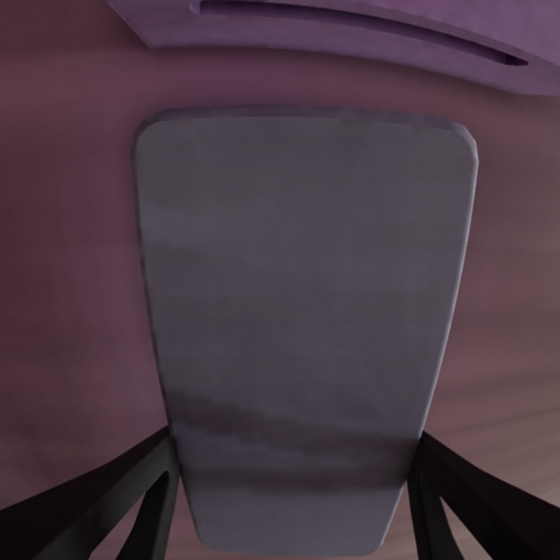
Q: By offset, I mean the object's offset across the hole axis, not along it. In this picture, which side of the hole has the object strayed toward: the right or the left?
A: It has strayed toward the left.
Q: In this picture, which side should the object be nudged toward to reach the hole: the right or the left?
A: It should be nudged toward the right.
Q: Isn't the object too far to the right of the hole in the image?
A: No
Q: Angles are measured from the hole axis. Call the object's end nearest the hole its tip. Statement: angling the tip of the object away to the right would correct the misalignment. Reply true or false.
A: true
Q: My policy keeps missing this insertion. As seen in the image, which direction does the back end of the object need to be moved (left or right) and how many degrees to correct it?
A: Left, 2 degrees
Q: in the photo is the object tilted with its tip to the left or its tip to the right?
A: left
